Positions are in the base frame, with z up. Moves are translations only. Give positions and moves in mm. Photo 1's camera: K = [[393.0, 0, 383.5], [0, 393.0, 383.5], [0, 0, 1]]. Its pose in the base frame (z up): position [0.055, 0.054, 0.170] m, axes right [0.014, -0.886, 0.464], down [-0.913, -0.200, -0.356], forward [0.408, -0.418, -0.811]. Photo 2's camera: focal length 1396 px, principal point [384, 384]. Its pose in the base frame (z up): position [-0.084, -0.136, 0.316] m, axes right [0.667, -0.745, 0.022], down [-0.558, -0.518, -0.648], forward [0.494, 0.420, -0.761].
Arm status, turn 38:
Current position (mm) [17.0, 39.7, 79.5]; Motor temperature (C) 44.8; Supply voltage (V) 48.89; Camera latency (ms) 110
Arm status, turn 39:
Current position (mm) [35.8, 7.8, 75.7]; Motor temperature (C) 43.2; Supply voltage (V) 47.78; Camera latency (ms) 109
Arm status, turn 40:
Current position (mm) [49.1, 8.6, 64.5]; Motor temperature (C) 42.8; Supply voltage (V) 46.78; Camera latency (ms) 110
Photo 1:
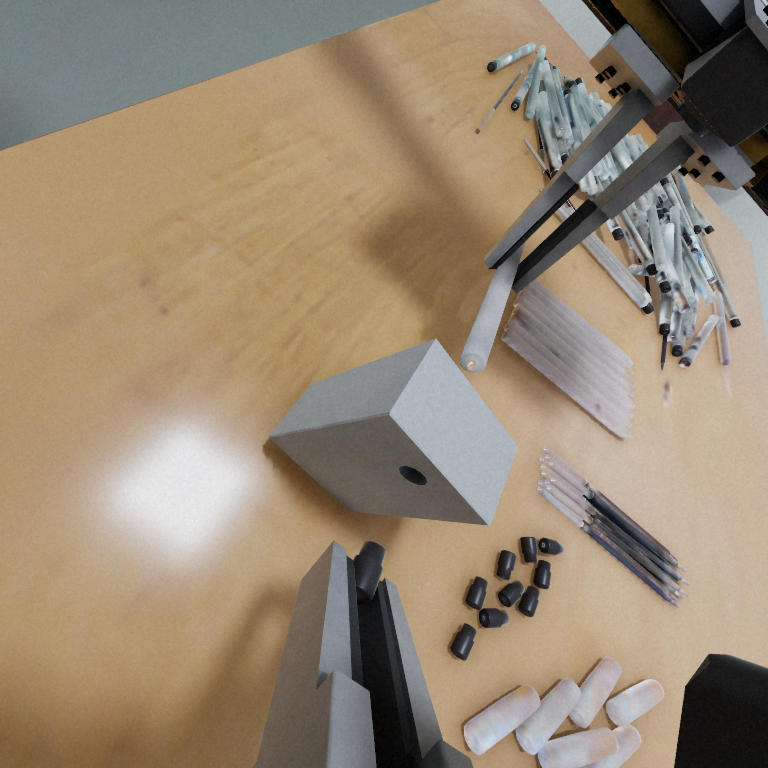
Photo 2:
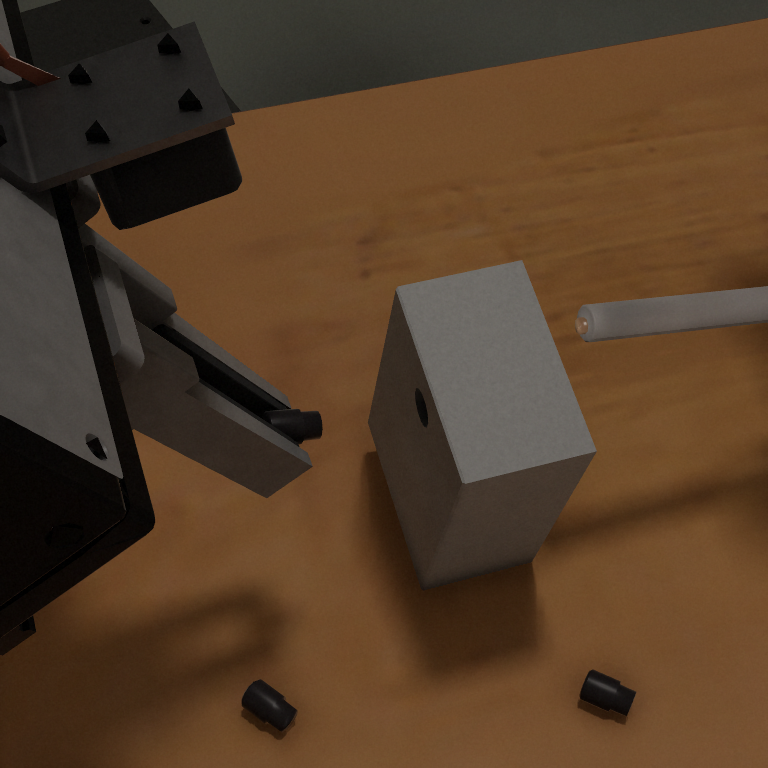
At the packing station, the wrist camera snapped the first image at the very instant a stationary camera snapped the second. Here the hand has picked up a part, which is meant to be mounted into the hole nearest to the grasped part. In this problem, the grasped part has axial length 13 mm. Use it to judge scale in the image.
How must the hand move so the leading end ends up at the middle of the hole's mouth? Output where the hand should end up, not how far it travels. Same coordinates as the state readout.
[70.0, -4.6, 62.9]
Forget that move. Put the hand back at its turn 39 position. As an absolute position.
[35.8, 7.8, 75.7]
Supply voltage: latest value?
46.78 V
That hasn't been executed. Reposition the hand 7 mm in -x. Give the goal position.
[42.1, 8.6, 64.5]
